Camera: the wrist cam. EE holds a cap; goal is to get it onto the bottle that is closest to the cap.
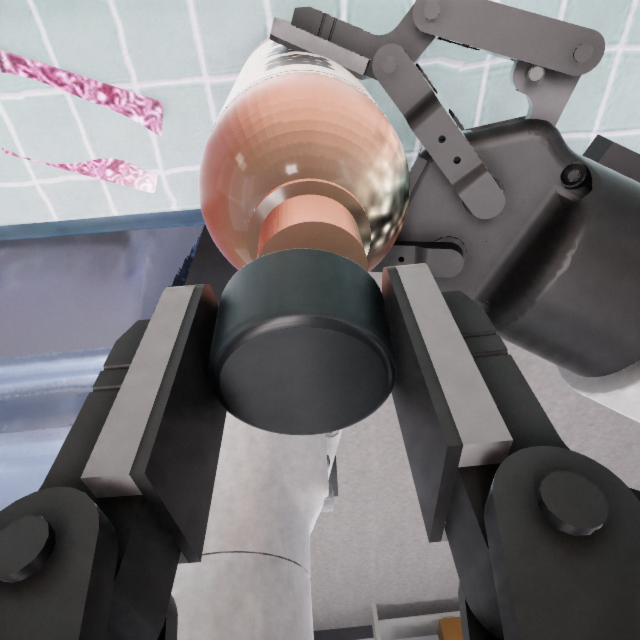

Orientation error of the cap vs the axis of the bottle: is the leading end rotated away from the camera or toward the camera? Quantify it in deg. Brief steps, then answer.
If it were straight, the cap would be seen about 39° from end-on
It's seen about 42° from end-on
Its rear end leans 42 - 39 = 3° away from the camera, so its leading end points toward the camera
=> toward, 3°
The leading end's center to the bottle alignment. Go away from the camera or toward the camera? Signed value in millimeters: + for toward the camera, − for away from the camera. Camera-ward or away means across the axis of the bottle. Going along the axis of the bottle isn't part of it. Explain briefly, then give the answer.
Leading end at [302, 317], bottle at [312, 273]
Gap along the axis ≈ 18.1 mm
Pushed straight on, it lands at [300, 266]
Its miss has a component of 8.0 px toward the camera
Scale that way ≈ 3.85 px/mm
Offset = 8.0 / 3.85 = 2.1 mm
=> -2.1
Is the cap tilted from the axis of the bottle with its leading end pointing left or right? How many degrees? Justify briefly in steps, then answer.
Leading end at [302, 317]
10 mm back along its center line: [303, 357]
If it were straight, that would be at [304, 354]
The difference has a component of 1.5 px left
At about 5.94 px/mm, that's 1.5 / 5.94 = 0.3 mm
Its rear end leans asin(0.3 / 10) = 2° that way, so its leading end points right
=> right, 2°
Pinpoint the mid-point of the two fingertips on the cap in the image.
[302, 339]
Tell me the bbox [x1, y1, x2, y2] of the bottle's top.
[256, 221, 368, 317]
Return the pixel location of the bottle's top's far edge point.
[315, 317]
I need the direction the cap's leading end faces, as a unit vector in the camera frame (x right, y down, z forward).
[-0.04, -0.67, 0.74]
